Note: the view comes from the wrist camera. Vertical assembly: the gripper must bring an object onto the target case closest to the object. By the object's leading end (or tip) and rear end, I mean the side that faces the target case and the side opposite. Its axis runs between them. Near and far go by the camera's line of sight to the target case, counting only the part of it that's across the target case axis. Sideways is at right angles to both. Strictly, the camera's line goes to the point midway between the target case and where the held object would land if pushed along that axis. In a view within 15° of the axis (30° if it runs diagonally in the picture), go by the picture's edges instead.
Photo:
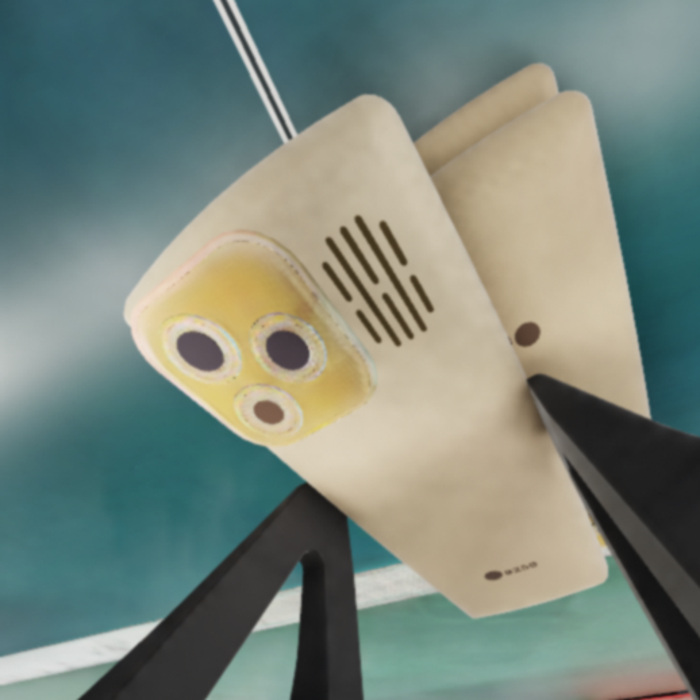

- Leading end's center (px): [449, 478]
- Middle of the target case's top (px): [556, 447]
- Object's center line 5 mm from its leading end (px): [450, 493]
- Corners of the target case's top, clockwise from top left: [331, 293], [580, 107], [671, 526], [548, 566]
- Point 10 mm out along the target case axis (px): [570, 473]
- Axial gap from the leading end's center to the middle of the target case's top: 8 mm
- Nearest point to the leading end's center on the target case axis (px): [567, 467]
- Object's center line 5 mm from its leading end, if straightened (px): [451, 494]
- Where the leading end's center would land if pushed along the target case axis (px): [446, 457]

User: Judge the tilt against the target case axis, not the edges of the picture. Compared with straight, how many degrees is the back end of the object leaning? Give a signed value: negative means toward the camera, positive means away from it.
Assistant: -2°

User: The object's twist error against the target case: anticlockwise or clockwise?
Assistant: The twist error is clockwise.

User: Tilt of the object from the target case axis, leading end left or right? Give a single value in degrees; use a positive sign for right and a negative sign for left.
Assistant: 1

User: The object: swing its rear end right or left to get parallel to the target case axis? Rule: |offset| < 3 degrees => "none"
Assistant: none
